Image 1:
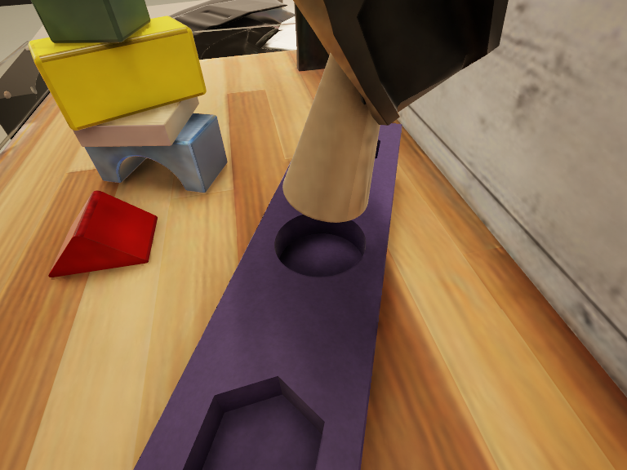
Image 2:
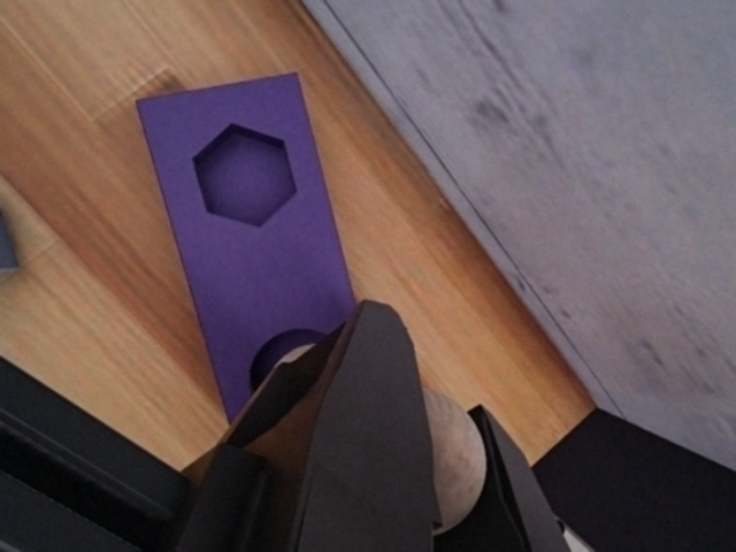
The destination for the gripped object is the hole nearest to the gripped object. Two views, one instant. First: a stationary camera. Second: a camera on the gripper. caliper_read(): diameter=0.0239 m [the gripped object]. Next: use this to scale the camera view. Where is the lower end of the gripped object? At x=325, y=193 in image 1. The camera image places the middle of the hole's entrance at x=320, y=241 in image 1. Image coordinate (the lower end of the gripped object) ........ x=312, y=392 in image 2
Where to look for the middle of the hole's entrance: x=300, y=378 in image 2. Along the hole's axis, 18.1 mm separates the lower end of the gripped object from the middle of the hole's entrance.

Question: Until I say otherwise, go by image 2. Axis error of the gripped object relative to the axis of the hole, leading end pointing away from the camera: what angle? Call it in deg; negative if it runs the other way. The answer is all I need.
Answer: 1
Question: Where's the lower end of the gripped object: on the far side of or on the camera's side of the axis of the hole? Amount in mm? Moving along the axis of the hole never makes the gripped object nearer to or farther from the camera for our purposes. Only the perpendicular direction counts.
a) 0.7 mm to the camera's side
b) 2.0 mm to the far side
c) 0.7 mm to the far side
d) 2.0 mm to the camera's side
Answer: a
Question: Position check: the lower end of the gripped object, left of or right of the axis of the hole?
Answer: right
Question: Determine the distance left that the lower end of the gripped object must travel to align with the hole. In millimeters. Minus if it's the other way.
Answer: 1.8
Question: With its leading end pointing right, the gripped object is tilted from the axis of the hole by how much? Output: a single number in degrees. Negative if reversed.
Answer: -12
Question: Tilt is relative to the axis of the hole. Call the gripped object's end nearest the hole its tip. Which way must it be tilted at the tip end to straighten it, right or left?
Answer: right
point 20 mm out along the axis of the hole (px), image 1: x=318, y=189
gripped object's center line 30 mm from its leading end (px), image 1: x=353, y=87
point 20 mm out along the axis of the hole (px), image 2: x=307, y=400
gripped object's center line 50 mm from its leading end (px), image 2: x=414, y=457
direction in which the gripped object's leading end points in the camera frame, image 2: [-0.41, 0.04, 0.91]
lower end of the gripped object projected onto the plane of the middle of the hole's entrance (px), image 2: x=306, y=374
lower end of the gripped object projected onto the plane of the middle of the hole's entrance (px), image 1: x=326, y=240
